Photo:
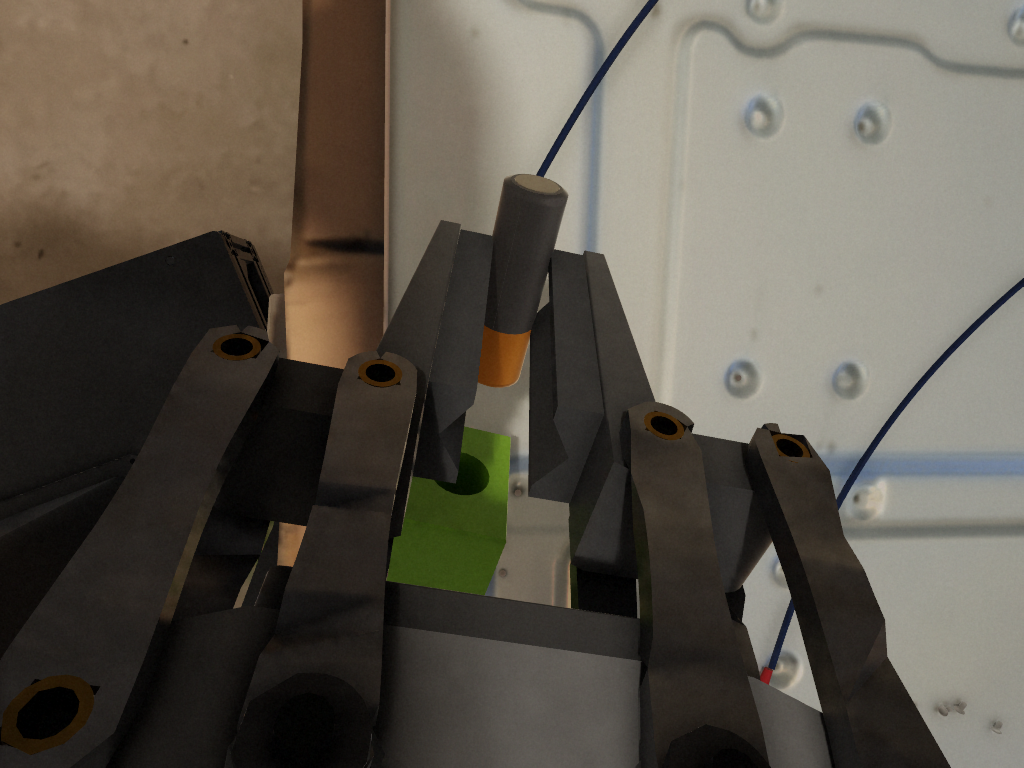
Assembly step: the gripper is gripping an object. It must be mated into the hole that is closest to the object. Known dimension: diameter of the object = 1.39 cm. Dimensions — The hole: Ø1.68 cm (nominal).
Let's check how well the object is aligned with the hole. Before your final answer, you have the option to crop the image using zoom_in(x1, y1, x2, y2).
zoom_in(280, 100, 730, 550)
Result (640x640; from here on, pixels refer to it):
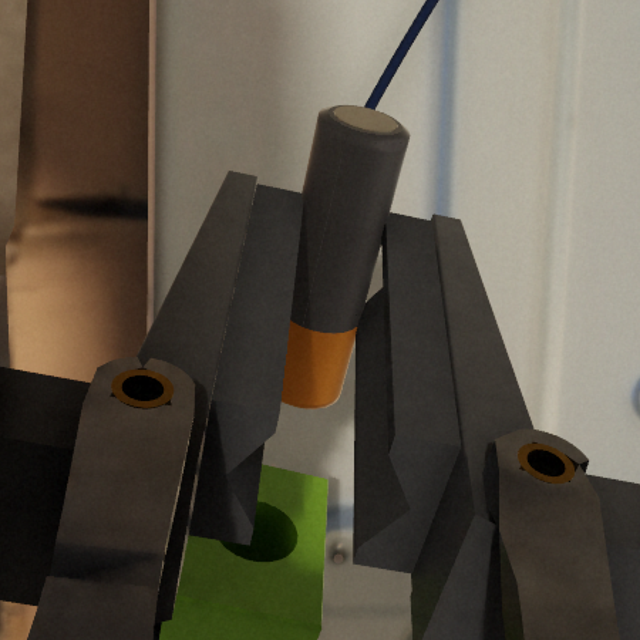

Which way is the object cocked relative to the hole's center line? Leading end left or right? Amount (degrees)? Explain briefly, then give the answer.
Leading end at (300, 393)
50 mm back along its center line: (365, 121)
If it were straight, that would be at (384, 126)
The difference has a component of 19.9 px left
At about 6.79 px/mm, that's 19.9 / 6.79 = 2.9 mm
Its back end leans asin(2.9 / 50) = 3° that way, so its leading end points right
=> 3° right

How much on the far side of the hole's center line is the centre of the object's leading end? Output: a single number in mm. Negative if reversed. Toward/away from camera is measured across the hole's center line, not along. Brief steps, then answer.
Leading end at (300, 393), hole at (256, 530)
Gap along the axis ≈ 32.6 mm
Pushed straight in, it lands at (259, 523)
Its miss has a component of 7.6 px away from the camera
Scale that way ≈ 3.51 px/mm
Offset = 7.6 / 3.51 = 2.2 mm
=> 2.2
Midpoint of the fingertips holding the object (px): (331, 267)
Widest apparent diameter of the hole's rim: 87 px
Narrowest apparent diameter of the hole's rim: 60 px
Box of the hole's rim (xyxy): [213, 499, 297, 562]
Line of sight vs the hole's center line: 47°
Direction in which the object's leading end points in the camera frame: [-0.21, 0.79, 0.57]
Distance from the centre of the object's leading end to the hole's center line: 2.2 mm
